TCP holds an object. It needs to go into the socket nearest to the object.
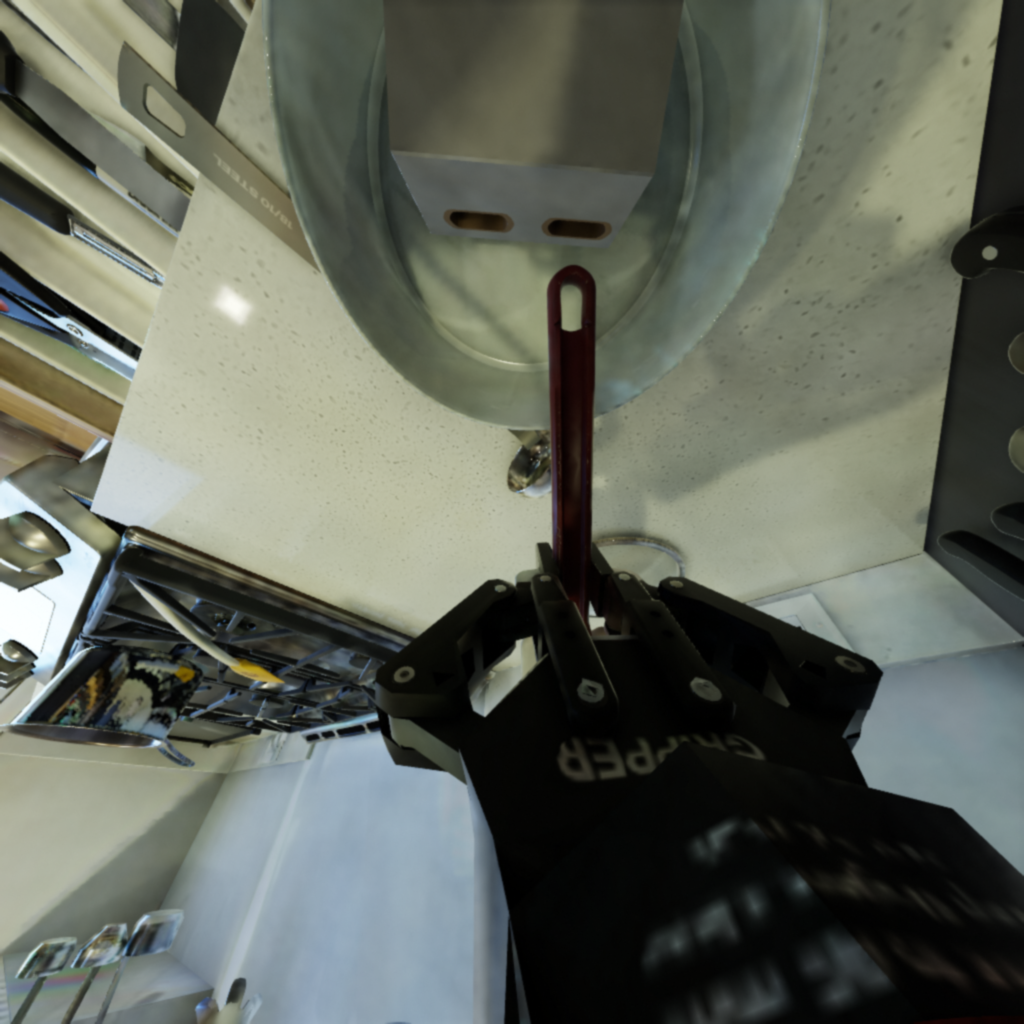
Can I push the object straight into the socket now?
Not yet. Tilt the object's tail end 7° left and 9° farther from the camera, pivoting on its leading end. Then slide it straight in.
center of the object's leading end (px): (571, 267)
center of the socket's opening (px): (576, 229)
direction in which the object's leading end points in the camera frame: [-0.03, -0.98, -0.17]
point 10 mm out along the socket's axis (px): (573, 259)
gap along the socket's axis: 12 mm
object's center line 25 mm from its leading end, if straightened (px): (563, 335)
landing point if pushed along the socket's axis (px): (575, 229)
